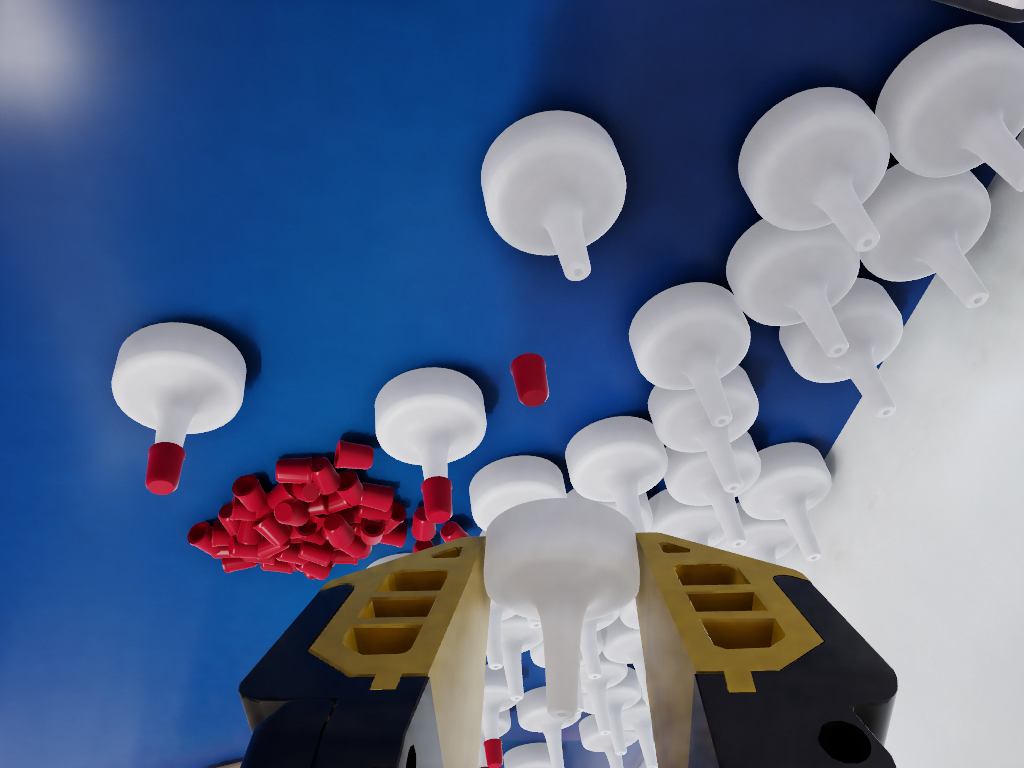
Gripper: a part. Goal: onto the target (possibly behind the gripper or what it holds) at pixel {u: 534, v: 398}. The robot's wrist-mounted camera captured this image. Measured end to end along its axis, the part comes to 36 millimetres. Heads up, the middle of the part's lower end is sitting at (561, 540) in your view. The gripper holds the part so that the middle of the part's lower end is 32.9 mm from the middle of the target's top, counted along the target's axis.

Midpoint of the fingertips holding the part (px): (561, 556)
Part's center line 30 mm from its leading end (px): (562, 681)
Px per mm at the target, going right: 4.4
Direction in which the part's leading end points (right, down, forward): [0.03, -0.75, 0.66]
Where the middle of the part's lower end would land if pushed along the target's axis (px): (537, 420)
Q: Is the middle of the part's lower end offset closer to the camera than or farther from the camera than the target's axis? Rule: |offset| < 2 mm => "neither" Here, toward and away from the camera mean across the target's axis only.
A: Farther
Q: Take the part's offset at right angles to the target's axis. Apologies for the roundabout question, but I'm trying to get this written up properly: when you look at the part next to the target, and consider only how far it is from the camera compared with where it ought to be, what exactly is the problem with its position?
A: It's too far from the camera
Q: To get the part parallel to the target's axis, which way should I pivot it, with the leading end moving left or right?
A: Left
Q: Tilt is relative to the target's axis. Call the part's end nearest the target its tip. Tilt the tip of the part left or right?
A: Left
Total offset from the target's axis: 8.1 mm
